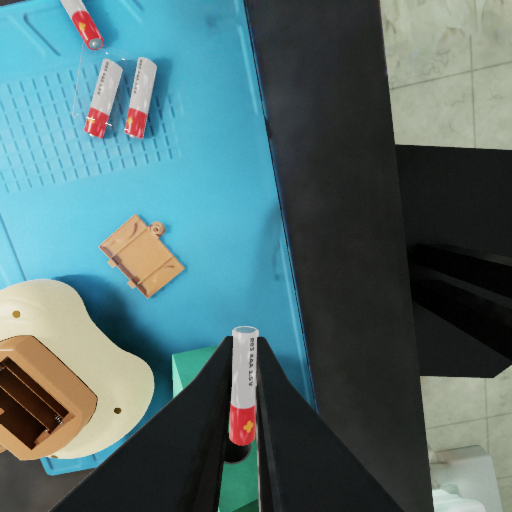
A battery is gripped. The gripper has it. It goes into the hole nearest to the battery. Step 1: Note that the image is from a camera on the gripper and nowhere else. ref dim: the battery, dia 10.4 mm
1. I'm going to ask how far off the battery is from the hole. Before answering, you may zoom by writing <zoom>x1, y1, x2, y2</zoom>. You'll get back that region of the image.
<zoom>130, 312, 330, 512</zoom>
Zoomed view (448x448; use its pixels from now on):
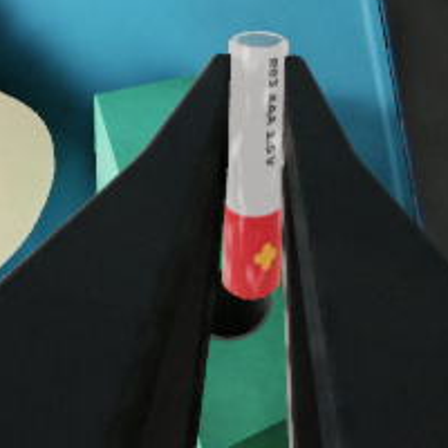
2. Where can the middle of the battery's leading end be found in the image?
[251, 285]
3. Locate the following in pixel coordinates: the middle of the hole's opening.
[230, 301]
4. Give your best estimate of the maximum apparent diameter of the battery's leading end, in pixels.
57
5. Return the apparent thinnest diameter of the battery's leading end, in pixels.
41
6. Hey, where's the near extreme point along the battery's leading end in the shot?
[251, 307]
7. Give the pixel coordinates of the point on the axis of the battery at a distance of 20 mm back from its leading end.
[254, 174]
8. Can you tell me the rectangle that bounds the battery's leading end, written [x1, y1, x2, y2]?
[222, 265, 279, 307]
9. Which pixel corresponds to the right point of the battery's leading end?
[279, 285]
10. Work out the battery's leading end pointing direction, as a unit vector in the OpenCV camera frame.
[-0.03, 1.00, 0.02]
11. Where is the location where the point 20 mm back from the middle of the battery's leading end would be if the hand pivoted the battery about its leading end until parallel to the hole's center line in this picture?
[254, 186]
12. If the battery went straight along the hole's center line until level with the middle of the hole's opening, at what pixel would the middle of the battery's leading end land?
[249, 348]
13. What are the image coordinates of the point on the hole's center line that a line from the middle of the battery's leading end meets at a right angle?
[231, 242]
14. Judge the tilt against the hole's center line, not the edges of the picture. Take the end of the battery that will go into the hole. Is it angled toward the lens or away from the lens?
Toward the lens
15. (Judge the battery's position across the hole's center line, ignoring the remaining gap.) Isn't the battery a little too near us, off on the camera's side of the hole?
Yes
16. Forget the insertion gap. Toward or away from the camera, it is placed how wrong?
Too much toward the camera
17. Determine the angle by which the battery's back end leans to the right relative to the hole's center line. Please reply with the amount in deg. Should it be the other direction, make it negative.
+0.1
